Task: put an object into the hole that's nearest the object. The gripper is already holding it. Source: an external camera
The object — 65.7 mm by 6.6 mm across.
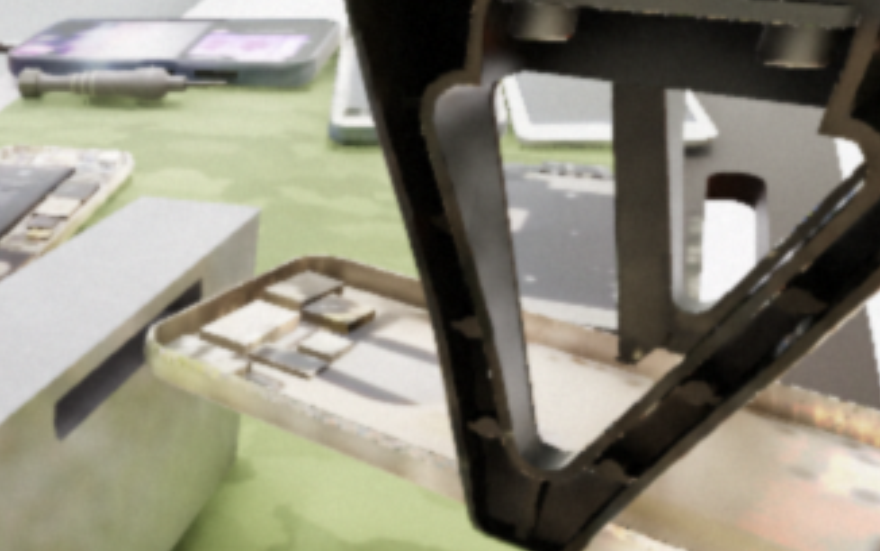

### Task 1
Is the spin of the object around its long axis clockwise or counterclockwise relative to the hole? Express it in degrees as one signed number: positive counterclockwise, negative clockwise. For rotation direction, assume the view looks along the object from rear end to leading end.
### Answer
1

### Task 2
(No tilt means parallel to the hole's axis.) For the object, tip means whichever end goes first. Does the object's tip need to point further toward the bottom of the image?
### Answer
Yes

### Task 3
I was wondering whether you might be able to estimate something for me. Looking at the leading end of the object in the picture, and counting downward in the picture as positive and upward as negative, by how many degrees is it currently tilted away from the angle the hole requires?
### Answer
-10°

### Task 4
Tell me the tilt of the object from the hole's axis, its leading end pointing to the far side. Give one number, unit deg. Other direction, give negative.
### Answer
12

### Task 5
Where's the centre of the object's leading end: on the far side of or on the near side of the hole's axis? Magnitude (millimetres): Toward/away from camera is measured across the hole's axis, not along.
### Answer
far side, 25.3 mm
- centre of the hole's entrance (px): (138, 350)
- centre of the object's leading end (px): (225, 301)
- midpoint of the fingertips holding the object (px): (600, 449)
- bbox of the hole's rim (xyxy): [53, 275, 202, 447]
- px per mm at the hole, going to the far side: 2.0
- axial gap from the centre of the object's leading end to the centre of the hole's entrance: 6.9 mm
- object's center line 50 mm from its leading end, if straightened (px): (497, 339)
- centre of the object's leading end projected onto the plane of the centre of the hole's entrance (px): (192, 296)
